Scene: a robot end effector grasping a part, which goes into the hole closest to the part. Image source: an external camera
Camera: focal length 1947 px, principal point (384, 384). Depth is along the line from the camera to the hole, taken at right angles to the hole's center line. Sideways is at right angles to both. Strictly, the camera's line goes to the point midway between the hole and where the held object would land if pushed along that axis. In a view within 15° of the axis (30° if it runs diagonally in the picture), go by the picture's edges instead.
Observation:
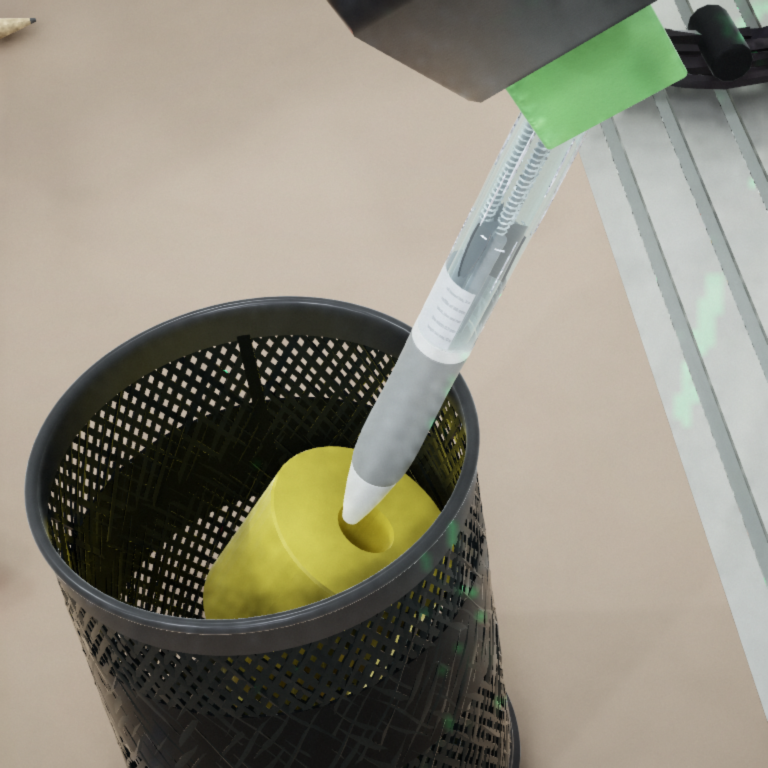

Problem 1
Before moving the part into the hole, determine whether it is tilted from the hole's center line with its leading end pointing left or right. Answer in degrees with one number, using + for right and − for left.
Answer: 7
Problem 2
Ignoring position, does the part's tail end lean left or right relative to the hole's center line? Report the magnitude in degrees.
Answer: 7° left
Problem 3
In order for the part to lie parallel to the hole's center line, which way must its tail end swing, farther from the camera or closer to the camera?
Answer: farther
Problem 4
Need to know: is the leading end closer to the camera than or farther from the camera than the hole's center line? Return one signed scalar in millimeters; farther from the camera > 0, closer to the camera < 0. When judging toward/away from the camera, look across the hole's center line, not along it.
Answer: -8.7
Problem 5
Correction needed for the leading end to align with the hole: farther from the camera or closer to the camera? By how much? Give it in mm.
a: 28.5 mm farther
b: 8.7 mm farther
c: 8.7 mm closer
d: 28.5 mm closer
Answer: b
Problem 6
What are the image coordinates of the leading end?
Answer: (350, 517)
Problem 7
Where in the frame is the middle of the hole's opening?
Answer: (366, 527)
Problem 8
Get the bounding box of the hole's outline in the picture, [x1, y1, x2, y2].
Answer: [337, 501, 394, 553]
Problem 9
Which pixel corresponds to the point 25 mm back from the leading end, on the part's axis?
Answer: (393, 434)
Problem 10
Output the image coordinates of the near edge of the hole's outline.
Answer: (352, 544)
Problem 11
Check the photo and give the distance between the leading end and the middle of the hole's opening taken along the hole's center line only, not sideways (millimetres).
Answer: 7.4
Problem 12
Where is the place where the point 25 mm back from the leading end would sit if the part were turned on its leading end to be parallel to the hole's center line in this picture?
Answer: (412, 436)
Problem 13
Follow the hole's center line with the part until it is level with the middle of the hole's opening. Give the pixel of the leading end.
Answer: (333, 540)
